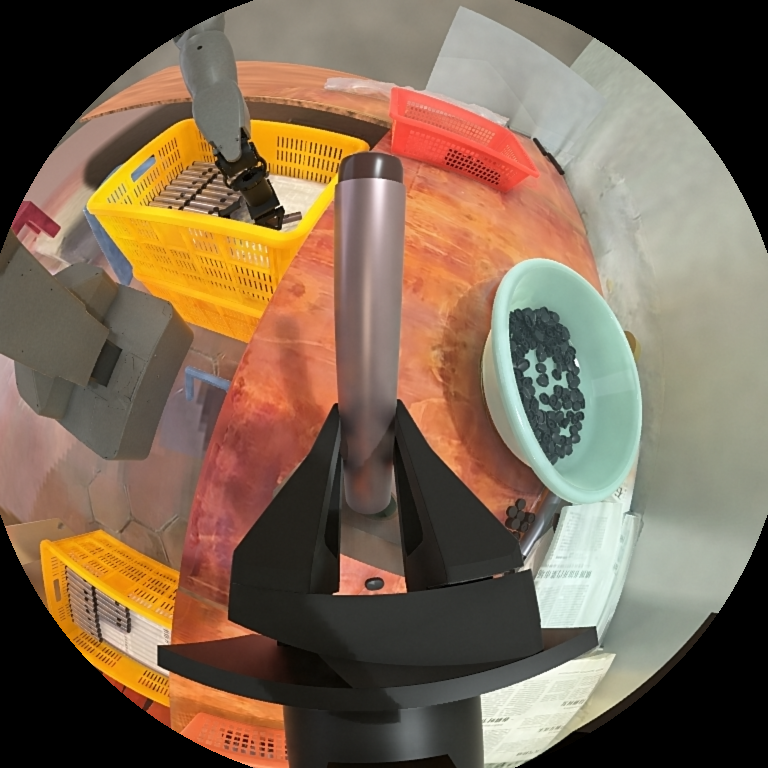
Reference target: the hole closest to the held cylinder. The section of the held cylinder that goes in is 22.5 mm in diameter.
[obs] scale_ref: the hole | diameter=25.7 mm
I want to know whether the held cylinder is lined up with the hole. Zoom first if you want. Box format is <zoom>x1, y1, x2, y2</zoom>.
<zoom>310, 340, 550, 580</zoom>
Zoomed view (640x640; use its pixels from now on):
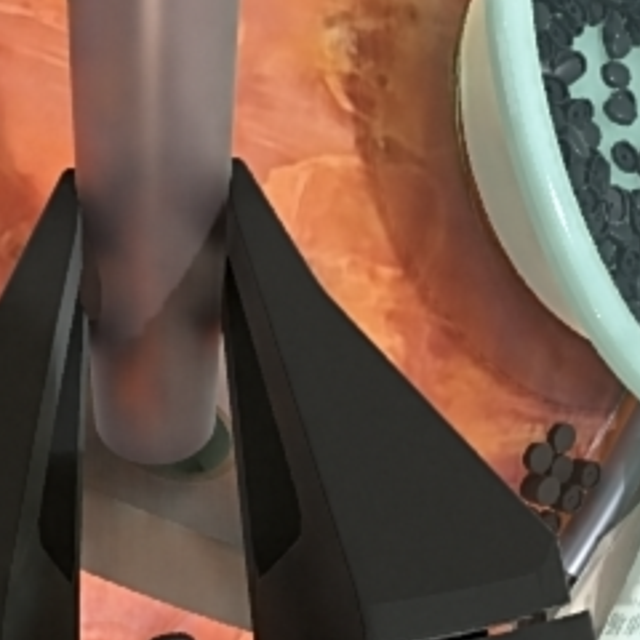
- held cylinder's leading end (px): (155, 417)

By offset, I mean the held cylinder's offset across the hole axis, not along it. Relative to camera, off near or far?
Near
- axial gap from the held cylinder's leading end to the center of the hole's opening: 6.1 mm
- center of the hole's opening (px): (170, 427)
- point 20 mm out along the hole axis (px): (203, 352)
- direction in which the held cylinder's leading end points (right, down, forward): [-0.03, 0.89, 0.45]

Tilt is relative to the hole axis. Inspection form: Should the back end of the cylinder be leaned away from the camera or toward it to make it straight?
The back end should be leaned 13° away from the camera.

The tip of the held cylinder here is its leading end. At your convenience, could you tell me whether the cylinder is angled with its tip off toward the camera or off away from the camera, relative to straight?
Away
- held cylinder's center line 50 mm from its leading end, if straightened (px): (250, 190)

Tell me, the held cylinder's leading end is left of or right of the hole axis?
left

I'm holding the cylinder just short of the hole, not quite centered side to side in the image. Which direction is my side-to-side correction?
Rightward.
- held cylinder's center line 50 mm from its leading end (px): (153, 198)

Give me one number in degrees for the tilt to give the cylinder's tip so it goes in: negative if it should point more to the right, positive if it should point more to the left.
+15°

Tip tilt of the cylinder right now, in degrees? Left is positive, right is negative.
-15°
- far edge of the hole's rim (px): (185, 392)
